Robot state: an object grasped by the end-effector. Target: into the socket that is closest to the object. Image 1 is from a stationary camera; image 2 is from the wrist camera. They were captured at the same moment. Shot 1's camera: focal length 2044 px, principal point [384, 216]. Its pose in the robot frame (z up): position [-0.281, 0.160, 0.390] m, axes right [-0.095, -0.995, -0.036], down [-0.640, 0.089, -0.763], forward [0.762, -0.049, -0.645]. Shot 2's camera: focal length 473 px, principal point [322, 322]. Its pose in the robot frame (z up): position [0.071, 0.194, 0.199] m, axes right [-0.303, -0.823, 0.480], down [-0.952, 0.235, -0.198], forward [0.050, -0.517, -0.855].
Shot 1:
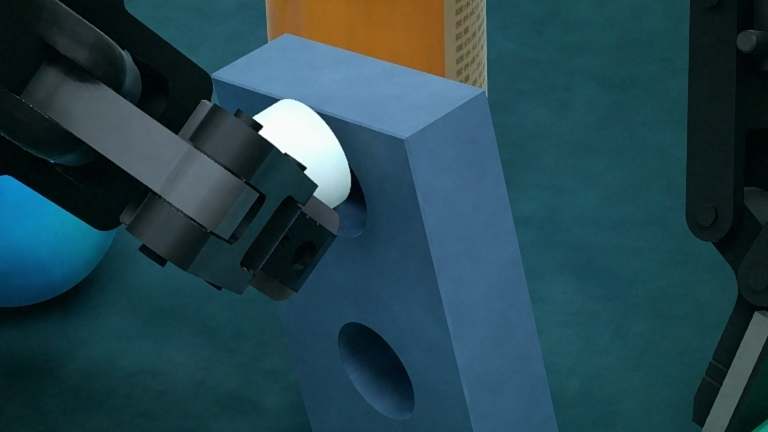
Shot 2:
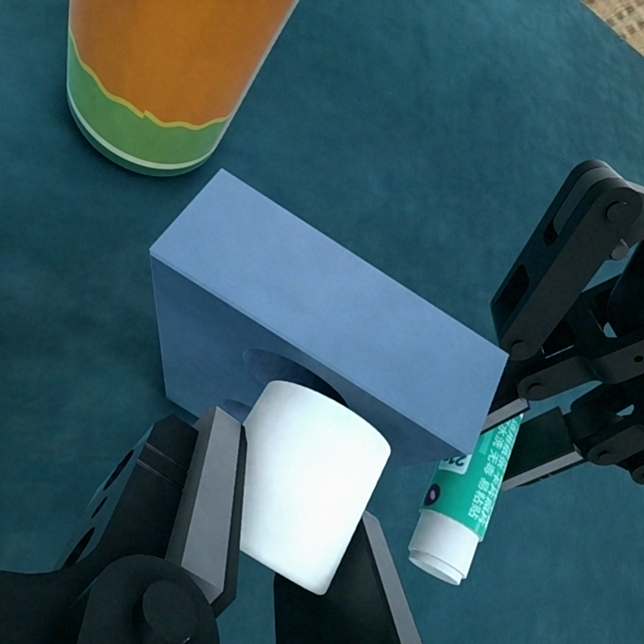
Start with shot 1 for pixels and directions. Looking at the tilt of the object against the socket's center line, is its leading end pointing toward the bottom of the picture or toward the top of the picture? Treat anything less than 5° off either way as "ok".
ok
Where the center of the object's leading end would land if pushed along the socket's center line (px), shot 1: [333, 137]
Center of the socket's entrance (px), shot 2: [294, 386]
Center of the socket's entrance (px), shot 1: [327, 185]
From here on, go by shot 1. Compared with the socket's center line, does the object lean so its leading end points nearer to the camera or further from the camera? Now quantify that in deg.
Nearer, 1°
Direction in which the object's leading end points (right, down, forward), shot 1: [0.72, -0.49, 0.49]
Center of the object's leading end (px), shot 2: [327, 419]
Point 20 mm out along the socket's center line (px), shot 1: [257, 227]
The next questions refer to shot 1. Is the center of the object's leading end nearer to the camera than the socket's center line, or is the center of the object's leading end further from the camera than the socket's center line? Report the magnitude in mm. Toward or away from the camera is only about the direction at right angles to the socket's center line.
Nearer, 13.1 mm
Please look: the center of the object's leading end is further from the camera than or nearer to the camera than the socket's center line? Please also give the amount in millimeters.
Nearer, 13.1 mm
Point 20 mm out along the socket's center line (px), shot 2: [244, 471]
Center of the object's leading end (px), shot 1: [310, 151]
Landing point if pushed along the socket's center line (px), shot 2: [343, 389]
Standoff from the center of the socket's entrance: 6.5 mm
